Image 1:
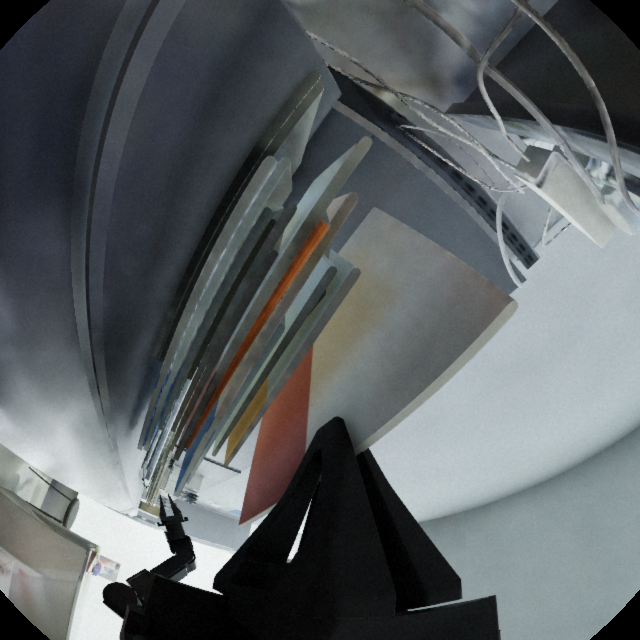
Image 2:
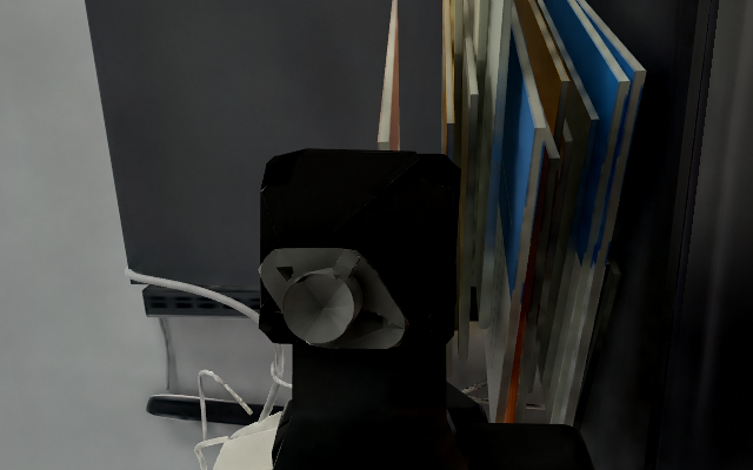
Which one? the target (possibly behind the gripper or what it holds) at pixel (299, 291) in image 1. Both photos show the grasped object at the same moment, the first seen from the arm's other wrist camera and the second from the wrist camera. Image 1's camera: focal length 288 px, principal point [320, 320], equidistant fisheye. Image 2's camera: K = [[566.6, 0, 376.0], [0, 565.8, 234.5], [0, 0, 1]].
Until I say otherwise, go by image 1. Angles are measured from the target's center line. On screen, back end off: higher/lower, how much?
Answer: Lower, 3°

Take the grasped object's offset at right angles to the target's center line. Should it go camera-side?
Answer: No.

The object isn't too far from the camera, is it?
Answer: No, it isn't.

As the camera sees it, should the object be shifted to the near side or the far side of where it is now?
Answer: the far side

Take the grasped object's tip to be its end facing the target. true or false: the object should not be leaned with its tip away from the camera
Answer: true

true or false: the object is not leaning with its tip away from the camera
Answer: false

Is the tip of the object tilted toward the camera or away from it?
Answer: away

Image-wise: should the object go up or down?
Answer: Up

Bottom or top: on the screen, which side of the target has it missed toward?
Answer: bottom

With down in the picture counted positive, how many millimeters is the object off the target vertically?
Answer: 8.3 mm
